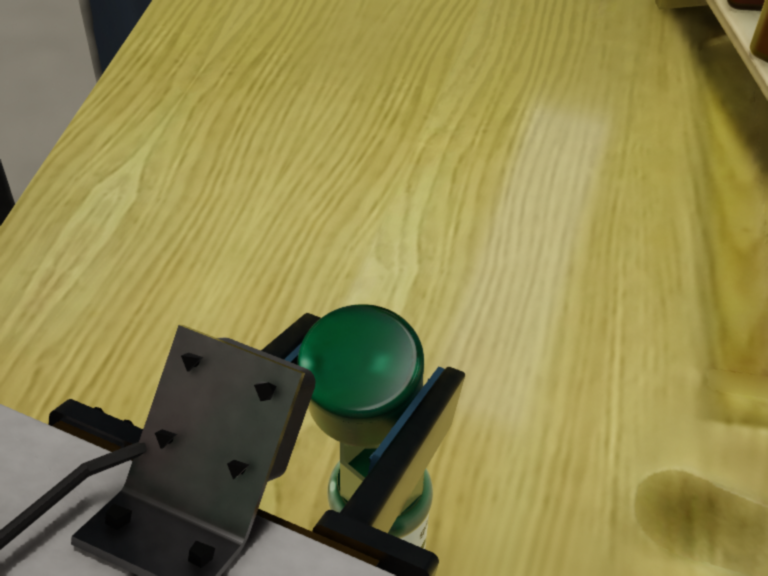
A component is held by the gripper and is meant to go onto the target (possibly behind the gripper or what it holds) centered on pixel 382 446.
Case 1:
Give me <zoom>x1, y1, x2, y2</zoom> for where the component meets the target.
<zoom>180, 230, 450, 500</zoom>
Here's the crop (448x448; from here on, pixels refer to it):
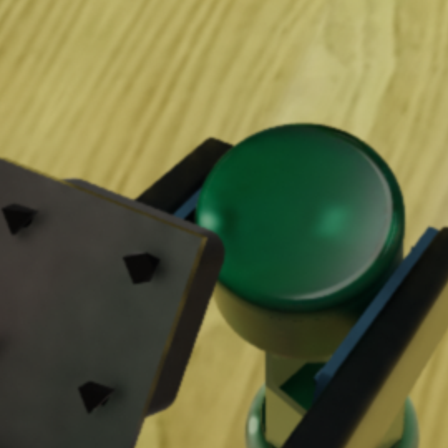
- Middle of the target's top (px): [336, 359]
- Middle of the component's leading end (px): [306, 269]
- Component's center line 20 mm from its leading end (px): [300, 219]
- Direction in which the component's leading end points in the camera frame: [0.04, 0.50, 0.87]
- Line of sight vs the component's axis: 25 deg
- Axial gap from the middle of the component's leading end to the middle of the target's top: 32.9 mm
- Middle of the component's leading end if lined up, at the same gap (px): [340, 257]
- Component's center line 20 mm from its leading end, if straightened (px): [307, 199]
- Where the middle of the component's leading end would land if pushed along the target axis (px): [305, 370]

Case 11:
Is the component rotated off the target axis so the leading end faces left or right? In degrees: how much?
Right, 3 deg

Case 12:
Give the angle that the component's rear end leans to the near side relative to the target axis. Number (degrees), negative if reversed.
11

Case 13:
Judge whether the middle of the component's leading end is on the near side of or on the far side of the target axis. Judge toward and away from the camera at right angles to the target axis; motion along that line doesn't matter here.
Near side

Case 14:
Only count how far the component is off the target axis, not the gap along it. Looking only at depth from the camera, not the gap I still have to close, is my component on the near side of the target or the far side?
It's on the near side.
